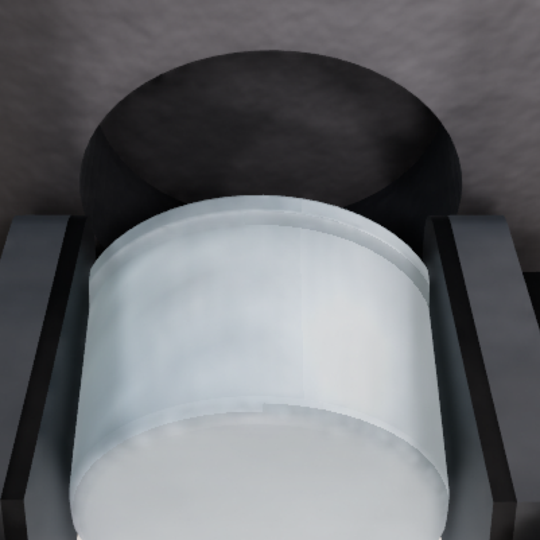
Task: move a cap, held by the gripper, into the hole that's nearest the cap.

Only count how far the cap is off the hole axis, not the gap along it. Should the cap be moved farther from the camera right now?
No
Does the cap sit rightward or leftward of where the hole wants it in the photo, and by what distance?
Leftward, 1.1 mm
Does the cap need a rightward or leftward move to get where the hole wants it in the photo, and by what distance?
Rightward, 1.1 mm
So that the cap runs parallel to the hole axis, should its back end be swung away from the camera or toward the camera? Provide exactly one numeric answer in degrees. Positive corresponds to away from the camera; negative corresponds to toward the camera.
0
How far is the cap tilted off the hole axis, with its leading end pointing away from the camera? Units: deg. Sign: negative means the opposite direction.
0
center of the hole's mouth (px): (270, 194)
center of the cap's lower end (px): (258, 315)
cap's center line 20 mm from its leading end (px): (258, 506)
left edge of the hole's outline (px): (80, 194)
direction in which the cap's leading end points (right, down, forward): [0.02, -0.65, 0.76]
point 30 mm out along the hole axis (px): (271, 486)
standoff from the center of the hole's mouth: 4.2 mm
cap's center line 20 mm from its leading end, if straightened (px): (258, 505)
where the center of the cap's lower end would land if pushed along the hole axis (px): (259, 280)
